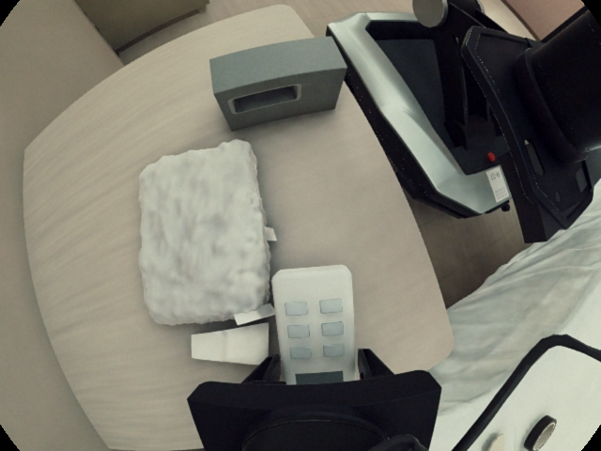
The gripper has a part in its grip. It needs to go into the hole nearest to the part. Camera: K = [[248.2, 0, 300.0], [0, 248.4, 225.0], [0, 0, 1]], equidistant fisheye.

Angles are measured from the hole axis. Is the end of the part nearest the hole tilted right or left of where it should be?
right
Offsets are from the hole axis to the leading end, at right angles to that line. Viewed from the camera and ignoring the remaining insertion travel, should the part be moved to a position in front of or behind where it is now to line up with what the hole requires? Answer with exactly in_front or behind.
behind
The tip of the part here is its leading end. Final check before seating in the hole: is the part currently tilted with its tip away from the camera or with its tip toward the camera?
It is tilted with its tip 4° toward the camera.
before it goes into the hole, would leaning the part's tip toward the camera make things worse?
yes
